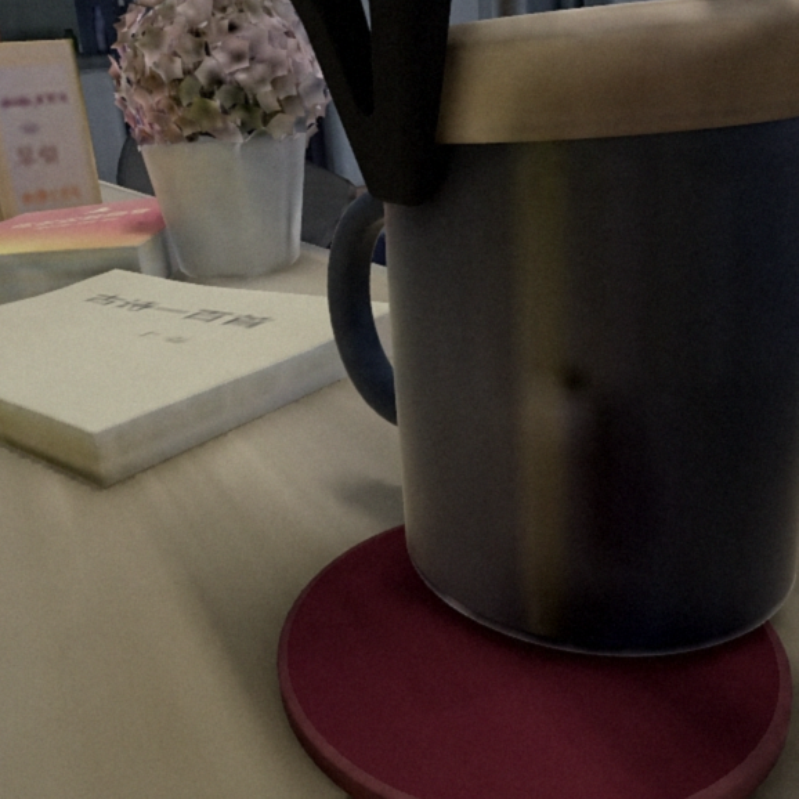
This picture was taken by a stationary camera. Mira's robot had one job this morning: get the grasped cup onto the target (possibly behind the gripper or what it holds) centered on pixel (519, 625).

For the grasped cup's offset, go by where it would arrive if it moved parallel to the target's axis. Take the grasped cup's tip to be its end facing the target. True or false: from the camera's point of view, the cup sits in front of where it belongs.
False
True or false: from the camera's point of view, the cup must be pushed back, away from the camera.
False
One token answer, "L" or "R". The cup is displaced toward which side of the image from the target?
R
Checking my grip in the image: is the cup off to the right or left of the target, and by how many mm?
Right, 14.1 mm
